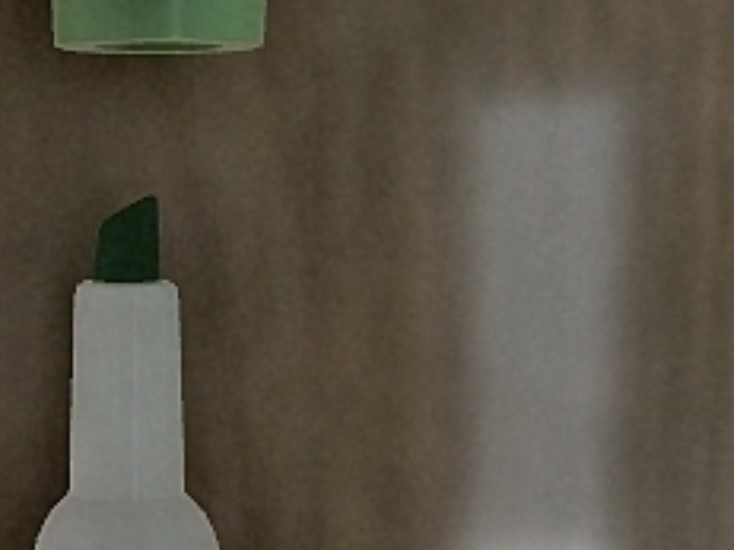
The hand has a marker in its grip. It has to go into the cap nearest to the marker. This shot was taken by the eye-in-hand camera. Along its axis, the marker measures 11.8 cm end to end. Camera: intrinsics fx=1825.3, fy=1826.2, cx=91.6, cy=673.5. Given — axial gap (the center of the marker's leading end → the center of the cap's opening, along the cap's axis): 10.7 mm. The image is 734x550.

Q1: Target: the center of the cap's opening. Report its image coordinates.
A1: (158, 46)
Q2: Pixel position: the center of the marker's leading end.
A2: (137, 194)
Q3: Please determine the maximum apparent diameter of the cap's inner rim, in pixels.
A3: 128 px
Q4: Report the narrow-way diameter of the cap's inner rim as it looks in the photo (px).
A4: 9 px
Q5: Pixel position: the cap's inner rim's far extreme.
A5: (158, 51)
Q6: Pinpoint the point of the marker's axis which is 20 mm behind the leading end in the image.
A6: (137, 455)
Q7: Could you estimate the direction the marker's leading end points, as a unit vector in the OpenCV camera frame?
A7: [-0.01, -0.97, -0.25]
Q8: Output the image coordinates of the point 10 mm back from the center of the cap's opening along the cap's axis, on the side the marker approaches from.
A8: (157, 184)
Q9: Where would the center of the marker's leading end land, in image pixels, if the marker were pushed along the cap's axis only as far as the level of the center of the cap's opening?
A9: (137, 47)
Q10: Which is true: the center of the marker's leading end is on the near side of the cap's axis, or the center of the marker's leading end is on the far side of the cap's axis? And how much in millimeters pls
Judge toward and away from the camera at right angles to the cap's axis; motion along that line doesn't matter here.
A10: Hard to tell from this view: probably between 4.0 mm to the near side and 10.0 mm to the far side. A closer look or another angle would help.
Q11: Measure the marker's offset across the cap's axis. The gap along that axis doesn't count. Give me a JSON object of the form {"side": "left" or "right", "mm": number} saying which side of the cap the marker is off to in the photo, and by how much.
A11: {"side": "left", "mm": 1.6}
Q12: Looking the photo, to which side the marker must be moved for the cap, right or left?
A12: Right
